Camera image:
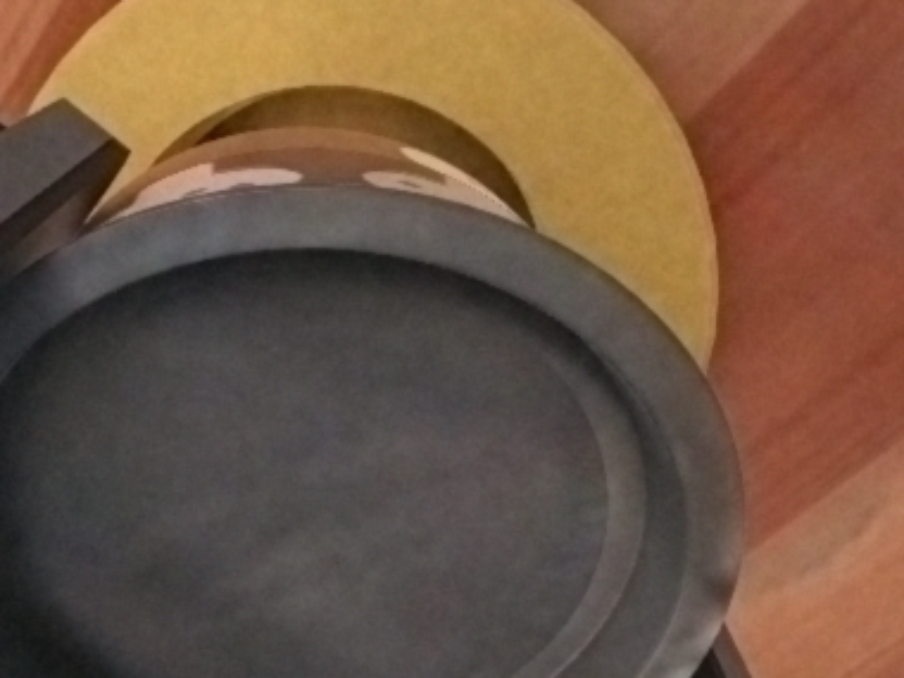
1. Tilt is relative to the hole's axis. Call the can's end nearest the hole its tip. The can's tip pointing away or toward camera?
toward
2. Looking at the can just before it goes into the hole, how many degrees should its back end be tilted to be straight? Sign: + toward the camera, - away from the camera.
+6°
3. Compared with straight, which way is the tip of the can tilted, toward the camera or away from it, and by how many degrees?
Toward the camera, 6°
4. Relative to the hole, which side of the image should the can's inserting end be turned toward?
Right
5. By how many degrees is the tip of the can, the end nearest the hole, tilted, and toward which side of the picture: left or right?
12° to the left
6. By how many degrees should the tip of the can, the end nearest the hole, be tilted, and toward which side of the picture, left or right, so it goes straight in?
12° to the right
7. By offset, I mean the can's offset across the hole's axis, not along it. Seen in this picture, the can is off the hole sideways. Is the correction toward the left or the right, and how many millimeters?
Toward the left, 0.9 mm
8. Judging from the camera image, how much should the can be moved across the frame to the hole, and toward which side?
0.9 mm toward the left
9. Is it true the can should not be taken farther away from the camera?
Yes
